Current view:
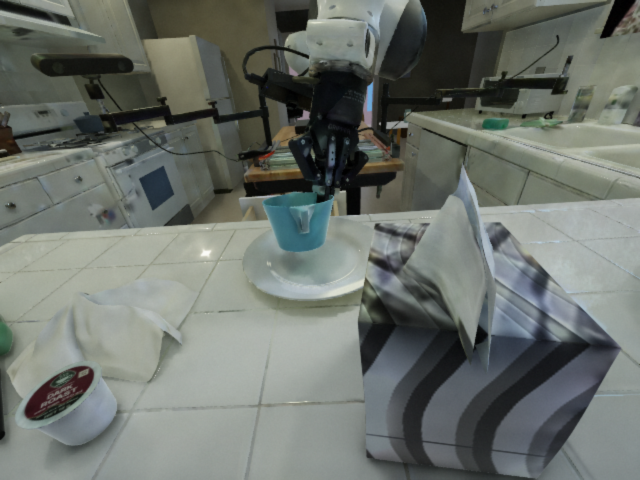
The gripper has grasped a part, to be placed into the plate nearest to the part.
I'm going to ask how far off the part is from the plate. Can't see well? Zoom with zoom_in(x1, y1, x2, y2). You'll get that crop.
zoom_in(160, 110, 430, 380)
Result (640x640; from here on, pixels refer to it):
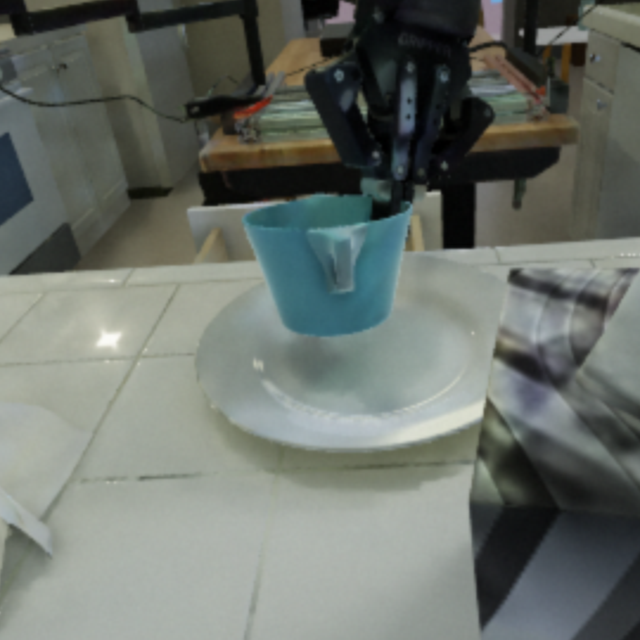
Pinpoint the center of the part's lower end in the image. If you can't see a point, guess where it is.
(337, 317)
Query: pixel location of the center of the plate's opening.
(366, 328)
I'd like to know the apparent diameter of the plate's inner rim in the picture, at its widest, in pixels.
329 px
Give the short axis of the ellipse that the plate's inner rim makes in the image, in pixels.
182 px
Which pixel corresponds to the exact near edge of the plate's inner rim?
(382, 439)
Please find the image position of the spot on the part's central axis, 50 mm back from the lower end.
(329, 237)
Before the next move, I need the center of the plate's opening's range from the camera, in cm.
38.4 cm
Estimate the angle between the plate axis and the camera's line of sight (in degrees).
57°
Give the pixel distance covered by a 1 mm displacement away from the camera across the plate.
0.9
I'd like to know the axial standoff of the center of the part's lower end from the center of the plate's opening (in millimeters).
11 mm
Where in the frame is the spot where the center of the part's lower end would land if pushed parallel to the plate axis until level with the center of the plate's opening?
(338, 332)
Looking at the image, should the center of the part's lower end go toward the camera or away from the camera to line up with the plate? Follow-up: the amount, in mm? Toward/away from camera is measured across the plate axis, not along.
Hard to tell from this view: probably between 5 mm toward and 7 mm away. A closer look or another angle would help.
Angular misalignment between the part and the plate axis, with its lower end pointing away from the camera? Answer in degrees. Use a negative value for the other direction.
-11
